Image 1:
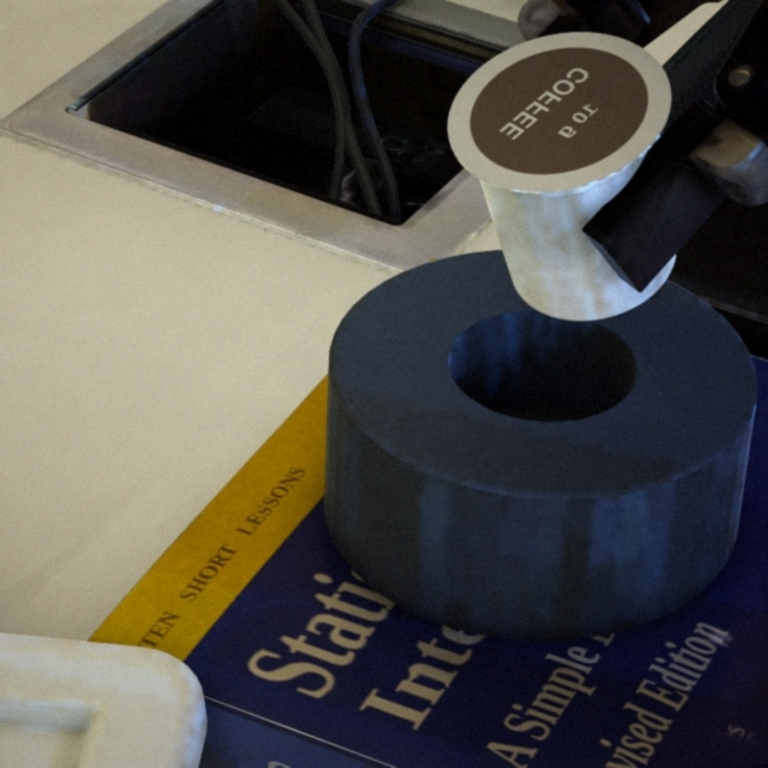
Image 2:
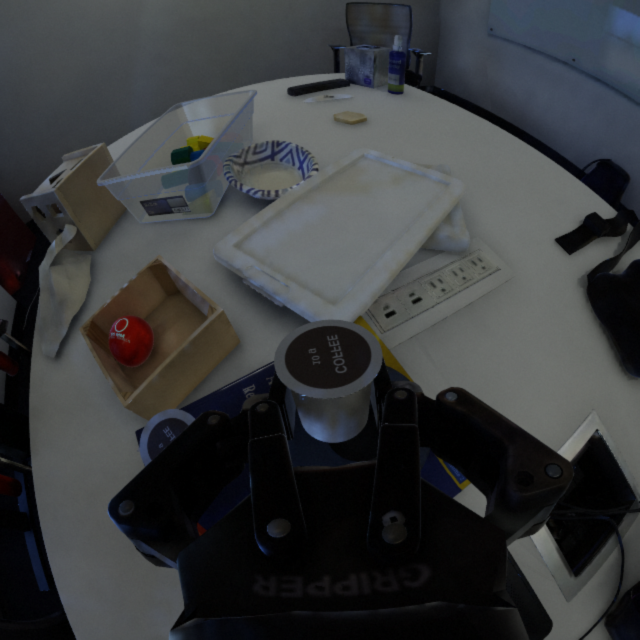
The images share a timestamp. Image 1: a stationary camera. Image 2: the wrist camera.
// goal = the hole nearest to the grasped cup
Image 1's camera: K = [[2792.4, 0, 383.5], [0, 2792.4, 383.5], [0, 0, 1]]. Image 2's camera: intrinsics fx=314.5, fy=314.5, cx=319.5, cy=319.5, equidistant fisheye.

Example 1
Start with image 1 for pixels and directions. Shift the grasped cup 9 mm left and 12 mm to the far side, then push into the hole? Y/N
No. Tilt the grasped cup's upper end 13° right and 14° to the far side, pivoting on its bottom. Then make that move, and push it straight in.
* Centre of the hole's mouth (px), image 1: (543, 364)
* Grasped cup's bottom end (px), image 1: (593, 260)
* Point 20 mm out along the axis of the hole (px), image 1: (549, 294)
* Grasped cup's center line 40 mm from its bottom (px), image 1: (564, 132)
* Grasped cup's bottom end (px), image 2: (334, 413)
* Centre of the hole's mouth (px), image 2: (358, 428)
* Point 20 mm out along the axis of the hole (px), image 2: (360, 421)
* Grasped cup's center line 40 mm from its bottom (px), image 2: (328, 364)
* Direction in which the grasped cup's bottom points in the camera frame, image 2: [0.09, 0.77, 0.63]
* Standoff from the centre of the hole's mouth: 38 mm
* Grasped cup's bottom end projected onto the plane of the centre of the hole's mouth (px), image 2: (335, 428)
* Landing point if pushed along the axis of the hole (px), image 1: (580, 399)
